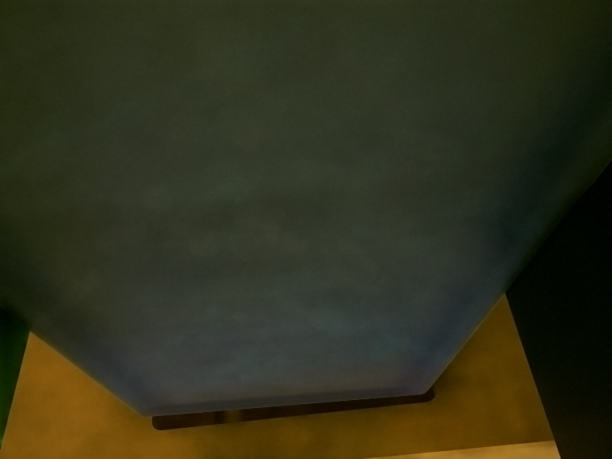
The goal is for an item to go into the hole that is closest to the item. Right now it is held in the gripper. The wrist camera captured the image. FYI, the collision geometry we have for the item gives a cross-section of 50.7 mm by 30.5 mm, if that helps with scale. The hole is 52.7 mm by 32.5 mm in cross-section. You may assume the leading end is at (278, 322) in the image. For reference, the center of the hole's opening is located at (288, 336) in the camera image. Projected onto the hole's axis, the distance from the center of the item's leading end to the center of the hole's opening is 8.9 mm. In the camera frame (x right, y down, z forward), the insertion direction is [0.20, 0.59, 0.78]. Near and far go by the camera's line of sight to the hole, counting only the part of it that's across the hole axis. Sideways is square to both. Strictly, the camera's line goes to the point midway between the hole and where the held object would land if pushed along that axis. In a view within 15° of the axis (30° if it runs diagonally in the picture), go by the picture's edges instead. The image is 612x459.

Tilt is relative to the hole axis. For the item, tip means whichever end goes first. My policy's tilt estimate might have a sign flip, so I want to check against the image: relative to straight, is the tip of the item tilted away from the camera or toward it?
The tip is tilted away from the camera.

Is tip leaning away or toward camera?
away

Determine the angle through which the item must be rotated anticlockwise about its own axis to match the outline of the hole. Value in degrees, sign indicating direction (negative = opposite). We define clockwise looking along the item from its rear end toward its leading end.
-2

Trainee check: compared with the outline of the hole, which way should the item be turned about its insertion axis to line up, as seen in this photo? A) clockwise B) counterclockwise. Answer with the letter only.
A

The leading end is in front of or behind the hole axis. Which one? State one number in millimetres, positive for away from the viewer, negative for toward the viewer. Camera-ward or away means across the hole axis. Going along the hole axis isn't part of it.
-1.8

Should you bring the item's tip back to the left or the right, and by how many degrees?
The right, 5°
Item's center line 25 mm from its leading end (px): (272, 272)
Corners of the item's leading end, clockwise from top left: (140, 255), (404, 236), (429, 395), (136, 419)
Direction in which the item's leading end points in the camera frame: [0.00, 0.42, 0.91]
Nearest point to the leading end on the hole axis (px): (278, 313)
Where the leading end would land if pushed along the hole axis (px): (289, 344)
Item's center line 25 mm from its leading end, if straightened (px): (241, 242)
